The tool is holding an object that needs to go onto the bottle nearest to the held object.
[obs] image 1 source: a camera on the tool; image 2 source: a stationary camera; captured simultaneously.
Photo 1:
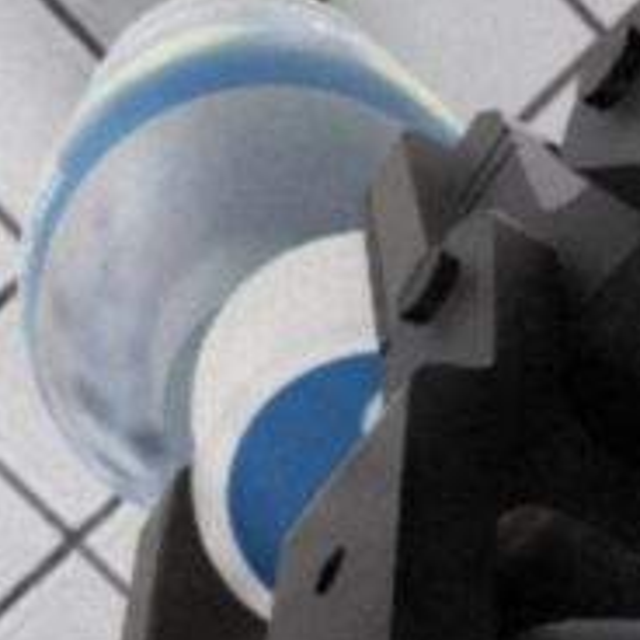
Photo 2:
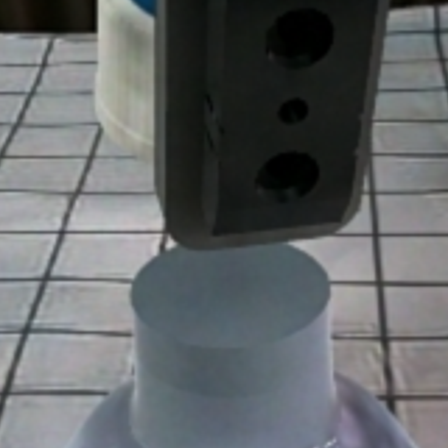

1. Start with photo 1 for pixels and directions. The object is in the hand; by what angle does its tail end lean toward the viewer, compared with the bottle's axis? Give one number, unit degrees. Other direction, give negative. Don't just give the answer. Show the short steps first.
If it were straight, the object would be seen about 17° from end-on
It's seen about 26° from end-on
Its tail end leans 26 - 17 = 9° away from the viewer, so its leading end points toward the viewer
Final answer: -9
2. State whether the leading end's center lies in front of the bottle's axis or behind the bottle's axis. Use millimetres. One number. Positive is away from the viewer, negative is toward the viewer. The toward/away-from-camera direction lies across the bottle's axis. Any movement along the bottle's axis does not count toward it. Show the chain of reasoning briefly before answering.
Photo 1: leading end at (373, 398), bottle at (288, 409)
Photo 2: leading end at (222, 104), bottle at (230, 287)
Let g be the gap along the axis, d the offset away from photo 1's camera, and s the offset to the right in photo 1
s ≈ 7.8 mm
In photo 1 it looks 0.3 mm out along the axis: 0.28 g + 0.96 d - 0.07 s = 0.3
In photo 2 it looks 22.6 mm out along the axis: 0.83 g - 0.31 d + 0.47 s = 22.6
Solving: g = 20.9 mm, d = -5.2 mm
Final answer: -5.2
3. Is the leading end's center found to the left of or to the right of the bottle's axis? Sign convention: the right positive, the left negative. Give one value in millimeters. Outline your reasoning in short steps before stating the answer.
Leading end at (373, 398), bottle at (288, 409)
Gap along the axis ≈ 20.9 mm
Pushed straight on, it lands at (353, 339)
Its miss has a component of 79.5 px to the right
Scale that way ≈ 10.17 px/mm
Offset = 79.5 / 10.17 = 7.8 mm
Final answer: 7.8
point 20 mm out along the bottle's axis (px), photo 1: (299, 474)
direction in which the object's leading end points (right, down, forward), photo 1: [-0.01, -0.35, 0.94]
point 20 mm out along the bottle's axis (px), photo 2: (224, 146)
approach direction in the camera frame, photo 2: [0.04, 0.87, 0.49]
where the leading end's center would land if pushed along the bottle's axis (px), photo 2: (228, 247)
